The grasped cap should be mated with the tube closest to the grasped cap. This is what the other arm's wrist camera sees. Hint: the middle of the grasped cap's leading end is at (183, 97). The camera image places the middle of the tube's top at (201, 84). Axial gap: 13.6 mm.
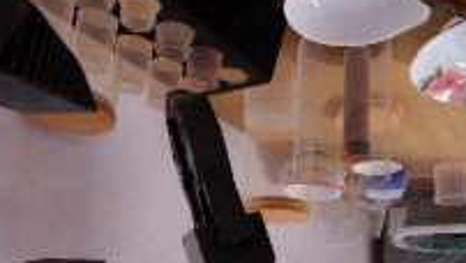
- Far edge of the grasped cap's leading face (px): (183, 104)
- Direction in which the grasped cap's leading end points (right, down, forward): [0.00, -0.98, 0.20]
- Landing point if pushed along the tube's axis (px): (185, 82)

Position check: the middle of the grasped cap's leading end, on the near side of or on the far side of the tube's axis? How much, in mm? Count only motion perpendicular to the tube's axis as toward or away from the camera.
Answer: Can't tell exactly from this view: probably between 12.0 mm to the near side and 7.0 mm to the far side. I'd look again from closer, or from another side.

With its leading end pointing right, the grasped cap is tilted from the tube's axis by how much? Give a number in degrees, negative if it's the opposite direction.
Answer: -3
